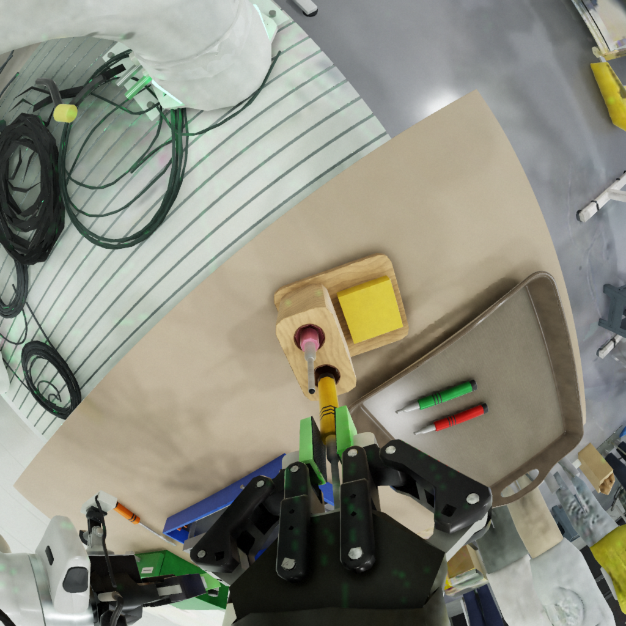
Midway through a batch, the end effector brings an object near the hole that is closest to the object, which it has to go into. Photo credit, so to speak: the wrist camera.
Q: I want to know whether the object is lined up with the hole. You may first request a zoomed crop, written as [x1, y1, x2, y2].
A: [290, 320, 390, 420]
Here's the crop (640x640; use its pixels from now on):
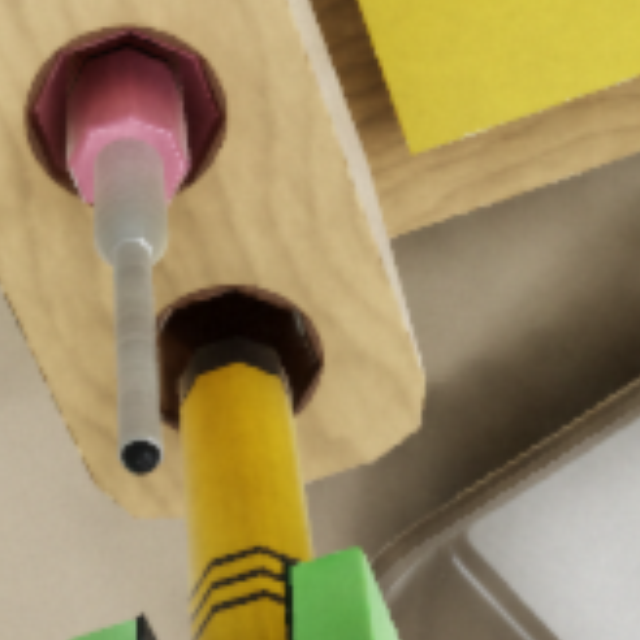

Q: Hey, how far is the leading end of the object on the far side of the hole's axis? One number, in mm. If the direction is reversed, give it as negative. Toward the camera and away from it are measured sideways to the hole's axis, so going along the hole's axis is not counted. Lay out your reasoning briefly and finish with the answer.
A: Leading end at (233, 379), hole at (229, 365)
Gap along the axis ≈ 2.7 mm
Pushed straight in, it lands at (232, 367)
Its miss has a component of 2.8 px away from the camera
Scale that way ≈ 6.45 px/mm
Offset = 2.8 / 6.45 = 0.4 mm
=> 0.4

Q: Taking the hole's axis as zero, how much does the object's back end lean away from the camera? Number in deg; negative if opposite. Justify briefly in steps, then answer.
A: If it were straight, the object would be seen about 34° from end-on
It's seen about 30° from end-on
Its back end leans 34 - 30 = 4° towards the camera, so its leading end points away from the camera
=> -4

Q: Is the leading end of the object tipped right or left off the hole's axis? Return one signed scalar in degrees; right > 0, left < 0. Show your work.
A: Leading end at (233, 379)
30 mm back along its center line: (246, 509)
If it were straight, that would be at (250, 524)
The difference has a component of 2.7 px left
At about 8.77 px/mm, that's 2.7 / 8.77 = 0.3 mm
Its back end leans asin(0.3 / 30) = 1° that way, so its leading end points right
=> 1

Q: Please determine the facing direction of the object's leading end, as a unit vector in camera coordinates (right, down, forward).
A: [-0.01, -0.31, 0.95]
